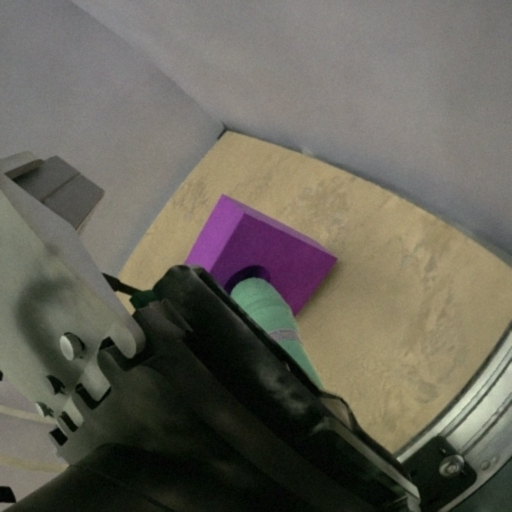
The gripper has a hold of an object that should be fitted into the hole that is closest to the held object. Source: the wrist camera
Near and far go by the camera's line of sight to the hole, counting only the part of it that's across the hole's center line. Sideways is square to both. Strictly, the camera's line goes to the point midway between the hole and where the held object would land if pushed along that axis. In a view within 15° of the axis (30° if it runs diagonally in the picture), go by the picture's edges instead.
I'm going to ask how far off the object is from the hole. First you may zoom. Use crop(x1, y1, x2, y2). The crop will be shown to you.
crop(210, 240, 310, 340)
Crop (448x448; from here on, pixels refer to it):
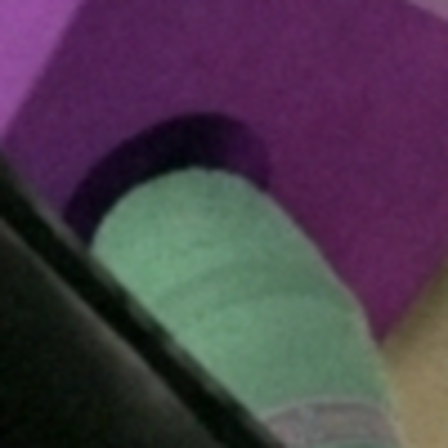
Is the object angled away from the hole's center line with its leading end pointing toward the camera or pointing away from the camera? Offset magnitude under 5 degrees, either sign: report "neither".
away
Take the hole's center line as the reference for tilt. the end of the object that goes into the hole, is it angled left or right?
right
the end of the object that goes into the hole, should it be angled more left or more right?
left
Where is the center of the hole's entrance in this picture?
(167, 213)
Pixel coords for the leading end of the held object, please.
(178, 236)
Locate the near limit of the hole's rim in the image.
(117, 146)
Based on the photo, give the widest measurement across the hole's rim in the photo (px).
243 px
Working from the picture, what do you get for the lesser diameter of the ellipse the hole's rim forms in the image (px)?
155 px
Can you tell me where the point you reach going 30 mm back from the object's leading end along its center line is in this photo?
(226, 343)
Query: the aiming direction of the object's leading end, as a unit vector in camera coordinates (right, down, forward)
[-0.29, -0.51, 0.81]
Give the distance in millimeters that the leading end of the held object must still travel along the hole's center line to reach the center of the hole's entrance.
6.2 mm
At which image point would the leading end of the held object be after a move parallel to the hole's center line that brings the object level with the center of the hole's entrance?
(163, 216)
